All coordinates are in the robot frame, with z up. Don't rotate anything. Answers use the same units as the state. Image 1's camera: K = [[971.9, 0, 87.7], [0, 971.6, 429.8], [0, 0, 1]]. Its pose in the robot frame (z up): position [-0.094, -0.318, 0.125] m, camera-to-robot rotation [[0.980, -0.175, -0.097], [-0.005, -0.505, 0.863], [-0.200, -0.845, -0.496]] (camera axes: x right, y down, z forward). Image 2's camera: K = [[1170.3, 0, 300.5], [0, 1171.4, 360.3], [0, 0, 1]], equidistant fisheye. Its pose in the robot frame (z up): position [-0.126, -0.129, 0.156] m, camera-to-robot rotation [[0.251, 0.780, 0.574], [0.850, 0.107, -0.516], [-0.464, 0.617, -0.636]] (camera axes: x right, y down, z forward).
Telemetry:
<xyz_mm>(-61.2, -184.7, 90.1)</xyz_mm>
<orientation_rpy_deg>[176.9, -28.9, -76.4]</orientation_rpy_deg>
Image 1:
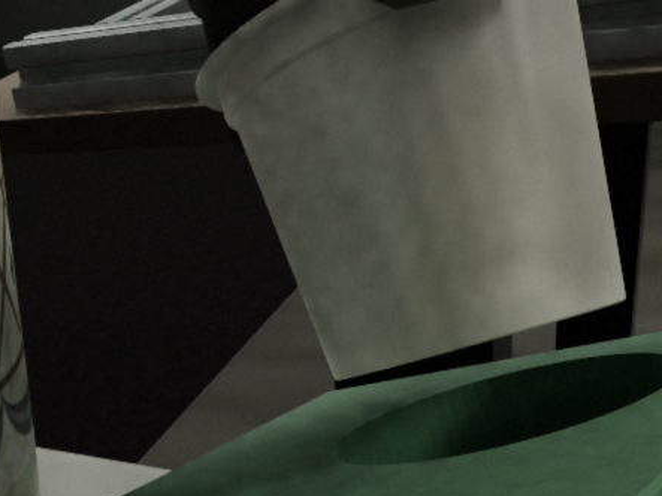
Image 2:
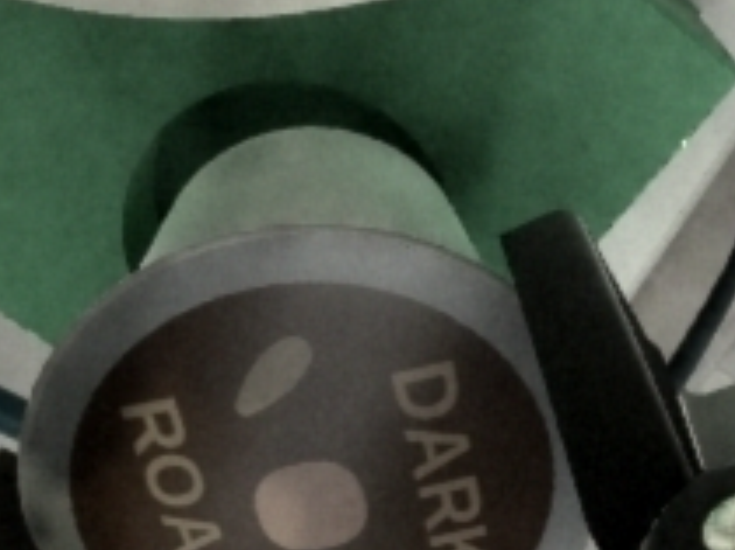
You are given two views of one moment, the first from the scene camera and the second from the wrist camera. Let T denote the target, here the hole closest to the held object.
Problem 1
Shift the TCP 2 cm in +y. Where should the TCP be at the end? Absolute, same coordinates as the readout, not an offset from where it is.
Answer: (-61.2, -164.7, 90.1)
